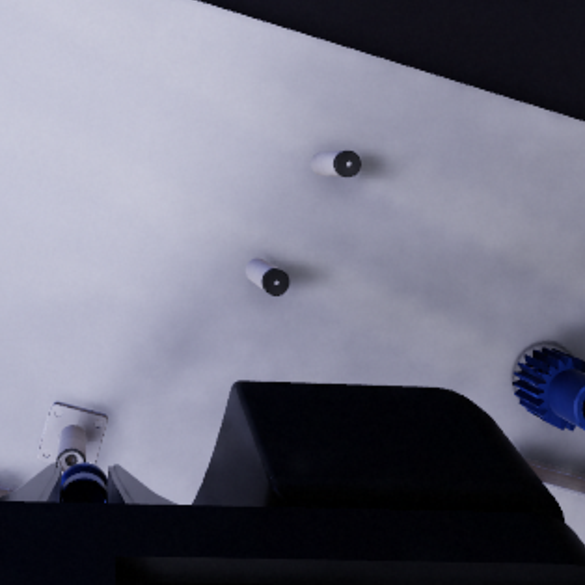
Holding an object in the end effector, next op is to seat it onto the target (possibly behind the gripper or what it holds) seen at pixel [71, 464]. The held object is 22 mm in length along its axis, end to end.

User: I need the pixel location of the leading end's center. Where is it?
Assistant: [83, 492]

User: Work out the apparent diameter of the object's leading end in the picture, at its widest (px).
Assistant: 62 px

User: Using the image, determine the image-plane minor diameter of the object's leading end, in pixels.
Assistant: 54 px

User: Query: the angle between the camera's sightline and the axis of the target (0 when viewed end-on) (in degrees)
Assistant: 27°

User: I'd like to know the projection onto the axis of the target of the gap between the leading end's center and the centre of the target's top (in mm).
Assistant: 12.9 mm

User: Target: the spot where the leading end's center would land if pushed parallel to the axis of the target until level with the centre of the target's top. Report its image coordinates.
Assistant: [83, 466]

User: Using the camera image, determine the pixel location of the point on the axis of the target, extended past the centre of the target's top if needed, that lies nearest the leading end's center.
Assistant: [69, 490]

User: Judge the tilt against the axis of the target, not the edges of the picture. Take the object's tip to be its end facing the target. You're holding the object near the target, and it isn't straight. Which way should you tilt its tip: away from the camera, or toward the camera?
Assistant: toward

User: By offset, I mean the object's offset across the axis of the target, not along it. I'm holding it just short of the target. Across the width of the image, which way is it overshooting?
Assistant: To the right.

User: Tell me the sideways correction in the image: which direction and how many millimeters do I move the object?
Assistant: Left, 3.6 mm

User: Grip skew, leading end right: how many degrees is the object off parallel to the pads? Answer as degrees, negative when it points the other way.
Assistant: 0
